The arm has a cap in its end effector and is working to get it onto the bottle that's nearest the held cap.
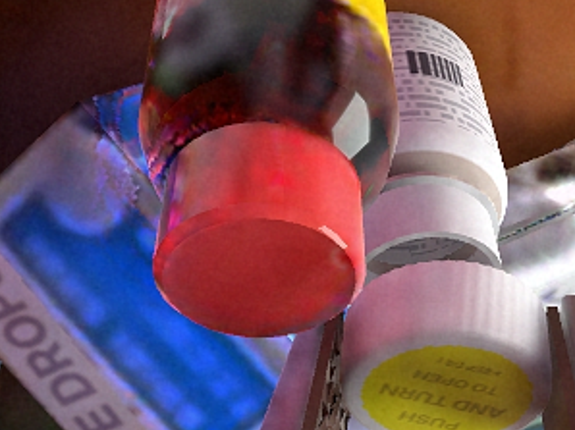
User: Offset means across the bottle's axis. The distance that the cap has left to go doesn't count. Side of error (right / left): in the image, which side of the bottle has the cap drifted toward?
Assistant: Right

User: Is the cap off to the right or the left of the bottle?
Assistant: It's off to the right.

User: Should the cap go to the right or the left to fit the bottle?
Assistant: It should go to the left.

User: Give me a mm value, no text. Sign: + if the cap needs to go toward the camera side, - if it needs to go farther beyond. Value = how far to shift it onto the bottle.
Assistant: -2

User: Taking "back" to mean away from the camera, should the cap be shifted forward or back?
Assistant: back

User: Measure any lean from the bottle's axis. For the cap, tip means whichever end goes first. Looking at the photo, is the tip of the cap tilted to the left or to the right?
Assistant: To the right.
